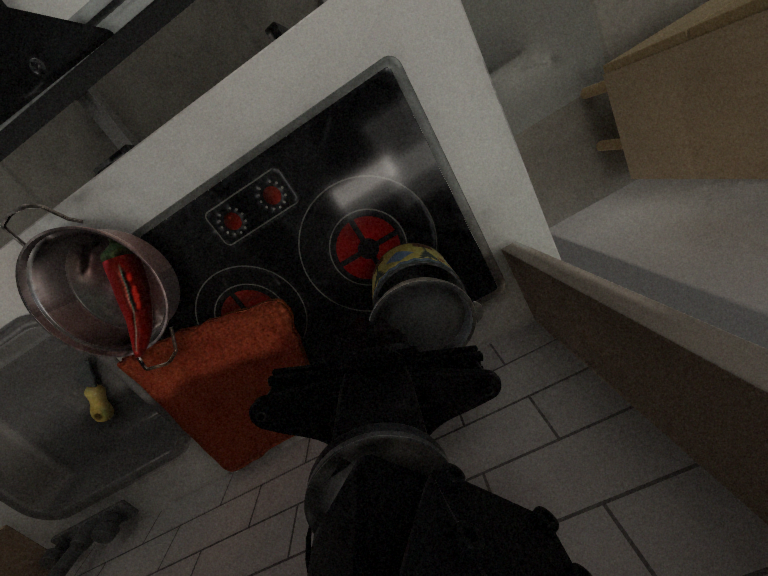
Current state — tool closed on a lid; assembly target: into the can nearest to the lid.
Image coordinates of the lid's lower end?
[419, 318]
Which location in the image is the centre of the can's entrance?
[420, 307]
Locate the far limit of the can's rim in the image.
[433, 344]
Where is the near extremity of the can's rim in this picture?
[406, 267]
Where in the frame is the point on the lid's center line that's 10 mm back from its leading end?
[422, 328]
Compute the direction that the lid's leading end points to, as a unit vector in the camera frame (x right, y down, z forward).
[-0.07, -0.50, 0.86]
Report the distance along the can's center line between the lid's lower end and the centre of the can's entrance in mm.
12.7 mm
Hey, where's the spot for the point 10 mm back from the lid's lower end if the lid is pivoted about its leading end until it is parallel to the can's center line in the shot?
[422, 325]
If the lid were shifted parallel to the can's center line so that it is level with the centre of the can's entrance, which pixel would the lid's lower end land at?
[417, 309]
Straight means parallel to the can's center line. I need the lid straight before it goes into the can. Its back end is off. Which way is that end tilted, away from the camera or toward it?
Away from the camera.
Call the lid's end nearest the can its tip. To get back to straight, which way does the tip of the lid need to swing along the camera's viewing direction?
Away from the camera
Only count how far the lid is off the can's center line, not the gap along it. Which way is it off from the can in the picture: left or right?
Left
